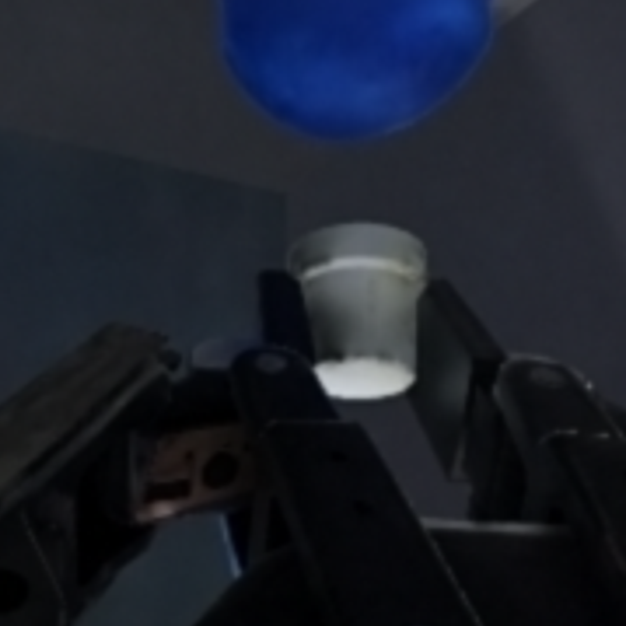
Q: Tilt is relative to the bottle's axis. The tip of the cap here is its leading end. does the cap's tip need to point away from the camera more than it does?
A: no
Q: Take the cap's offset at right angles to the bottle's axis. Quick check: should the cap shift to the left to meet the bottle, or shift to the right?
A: It should shift to the right.
